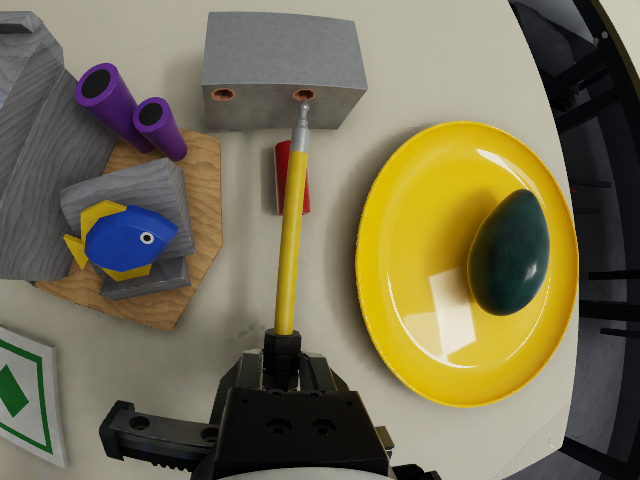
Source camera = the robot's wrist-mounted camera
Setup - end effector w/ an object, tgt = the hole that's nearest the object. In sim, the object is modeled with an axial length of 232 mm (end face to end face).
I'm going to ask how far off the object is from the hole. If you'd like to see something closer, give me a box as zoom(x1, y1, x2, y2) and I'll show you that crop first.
zoom(260, 70, 360, 170)
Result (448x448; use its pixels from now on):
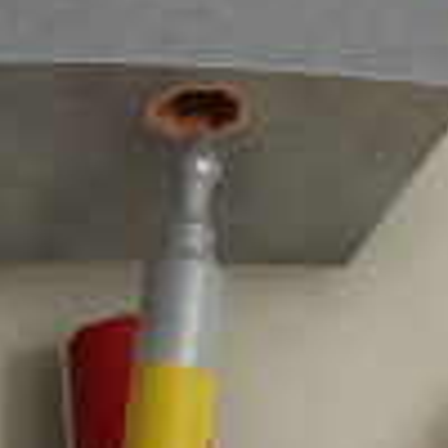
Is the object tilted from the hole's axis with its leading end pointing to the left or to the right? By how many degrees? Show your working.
Leading end at [198, 135]
30 mm back along its center line: [172, 374]
If it were straight, that would be at [220, 368]
The difference has a component of 48.6 px to the left
At about 9.05 px/mm, that's 48.6 / 9.05 = 5.4 mm
Its back end leans asin(5.4 / 30) = 10° that way, so its leading end points to the right
Answer: 10° right
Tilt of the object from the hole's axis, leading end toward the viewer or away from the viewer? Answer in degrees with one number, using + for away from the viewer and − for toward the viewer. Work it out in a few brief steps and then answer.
If it were straight, the object would be seen about 60° from end-on
It's seen about 63° from end-on
Its back end leans 63 - 60 = 3° away from the viewer, so its leading end points toward the viewer
Answer: -3
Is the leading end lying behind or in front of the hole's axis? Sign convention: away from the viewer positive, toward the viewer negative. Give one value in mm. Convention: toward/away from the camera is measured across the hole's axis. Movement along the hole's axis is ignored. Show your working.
Leading end at [198, 135], hole at [197, 112]
Gap along the axis ≈ 3.5 mm
Pushed straight in, it lands at [196, 111]
Its miss has a component of 1.2 px toward the viewer
Scale that way ≈ 4.28 px/mm
Offset = 1.2 / 4.28 = 0.3 mm
Answer: -0.3
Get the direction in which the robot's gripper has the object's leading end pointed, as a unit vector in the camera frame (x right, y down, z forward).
[0.09, -1.00, 0.03]
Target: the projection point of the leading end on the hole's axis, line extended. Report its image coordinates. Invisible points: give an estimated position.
[199, 136]
